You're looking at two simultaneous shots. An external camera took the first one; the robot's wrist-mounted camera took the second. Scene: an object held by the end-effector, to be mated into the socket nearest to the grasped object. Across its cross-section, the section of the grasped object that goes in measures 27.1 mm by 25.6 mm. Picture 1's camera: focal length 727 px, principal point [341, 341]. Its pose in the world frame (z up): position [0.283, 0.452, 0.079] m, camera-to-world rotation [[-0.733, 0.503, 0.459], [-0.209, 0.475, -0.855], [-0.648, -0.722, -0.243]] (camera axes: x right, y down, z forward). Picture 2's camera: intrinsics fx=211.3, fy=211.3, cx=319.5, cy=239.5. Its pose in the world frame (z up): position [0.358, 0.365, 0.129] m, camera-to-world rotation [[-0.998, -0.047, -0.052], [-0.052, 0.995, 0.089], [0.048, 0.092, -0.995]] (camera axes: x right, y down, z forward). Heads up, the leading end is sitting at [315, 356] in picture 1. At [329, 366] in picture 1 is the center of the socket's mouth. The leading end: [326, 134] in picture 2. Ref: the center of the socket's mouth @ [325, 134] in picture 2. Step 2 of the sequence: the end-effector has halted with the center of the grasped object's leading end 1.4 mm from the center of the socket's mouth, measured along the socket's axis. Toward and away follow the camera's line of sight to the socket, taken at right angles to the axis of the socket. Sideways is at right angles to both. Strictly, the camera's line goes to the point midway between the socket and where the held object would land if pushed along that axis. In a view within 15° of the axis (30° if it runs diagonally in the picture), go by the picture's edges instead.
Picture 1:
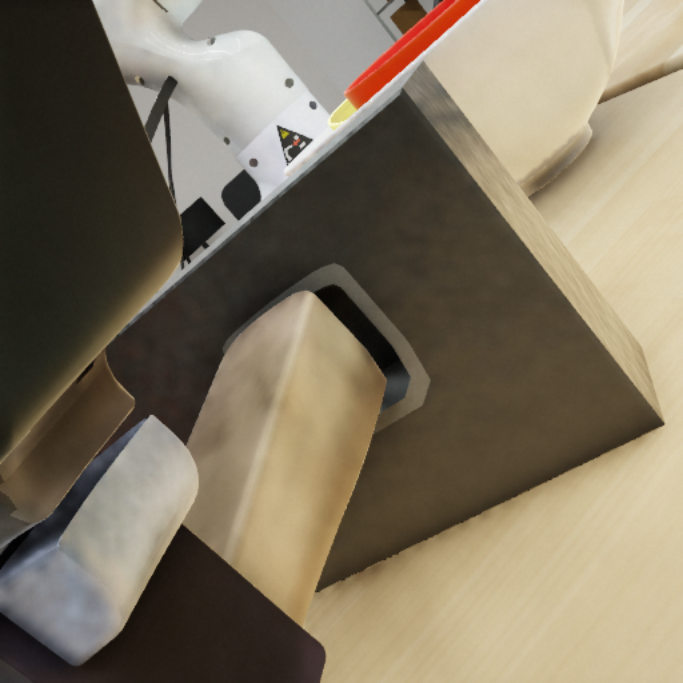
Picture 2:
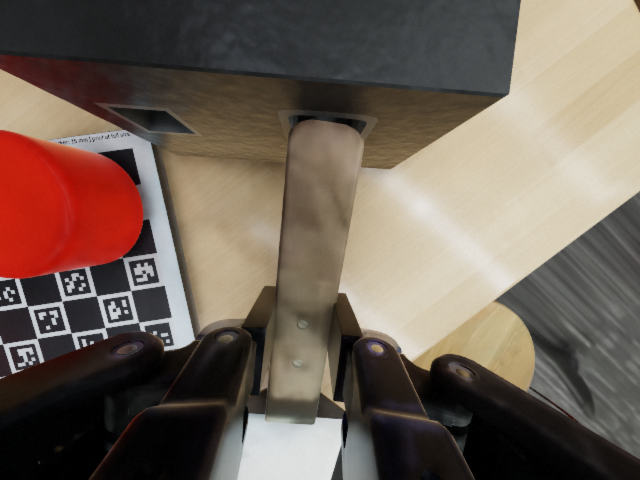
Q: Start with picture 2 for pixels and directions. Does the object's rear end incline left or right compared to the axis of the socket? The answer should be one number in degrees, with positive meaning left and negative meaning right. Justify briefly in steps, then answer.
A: Leading end at [326, 134]
50 mm back along its center line: [310, 262]
If it were straight, that would be at [319, 263]
The difference has a component of 9.0 px left
At about 2.48 px/mm, that's 9.0 / 2.48 = 3.6 mm
Its rear end leans asin(3.6 / 50) = 4° that way, so its leading end points right
So: 4
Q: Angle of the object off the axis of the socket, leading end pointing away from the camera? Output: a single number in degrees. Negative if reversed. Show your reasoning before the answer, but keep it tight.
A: If it were straight, the object would be seen about 68° from end-on
It's seen about 69° from end-on
Its rear end leans 69 - 68 = 1° away from the camera, so its leading end points towards the camera
So: -1
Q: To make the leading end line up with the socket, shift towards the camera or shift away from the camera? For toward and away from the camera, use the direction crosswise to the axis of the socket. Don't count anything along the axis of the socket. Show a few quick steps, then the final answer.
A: Picture 2: leading end at [326, 134], socket at [325, 134]
Picture 1: leading end at [315, 356], socket at [329, 366]
Let g be the gap along the axis, d the offset away from picture 2's camera, and s the offset to the right in picture 2
s ≈ 0.3 mm
In picture 2 it looks -0.1 mm out along the axis: 0.93 g + 0.37 d = -0.1
In picture 1 it looks -3.3 mm across the axis (right is positive): 0.91 d + 0.42 s = -3.3
Solving: g = 1.4 mm, d = -3.8 mm
So: away
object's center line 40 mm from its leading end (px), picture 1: [241, 496]
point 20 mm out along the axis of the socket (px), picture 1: [303, 423]
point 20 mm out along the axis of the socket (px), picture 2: [322, 185]
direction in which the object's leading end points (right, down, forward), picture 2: [0.12, -0.99, -0.10]
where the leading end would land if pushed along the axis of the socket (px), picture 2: [326, 130]
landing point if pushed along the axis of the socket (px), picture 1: [317, 352]
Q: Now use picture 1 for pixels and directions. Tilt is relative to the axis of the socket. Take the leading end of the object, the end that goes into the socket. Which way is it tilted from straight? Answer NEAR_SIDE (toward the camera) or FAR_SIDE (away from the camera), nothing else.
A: NEAR_SIDE
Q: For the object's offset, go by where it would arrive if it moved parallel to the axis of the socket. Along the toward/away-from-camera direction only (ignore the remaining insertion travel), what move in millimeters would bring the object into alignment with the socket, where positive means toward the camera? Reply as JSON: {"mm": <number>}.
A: {"mm": -1.8}
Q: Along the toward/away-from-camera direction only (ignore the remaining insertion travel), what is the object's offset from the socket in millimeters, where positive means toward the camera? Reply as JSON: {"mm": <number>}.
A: {"mm": 1.8}
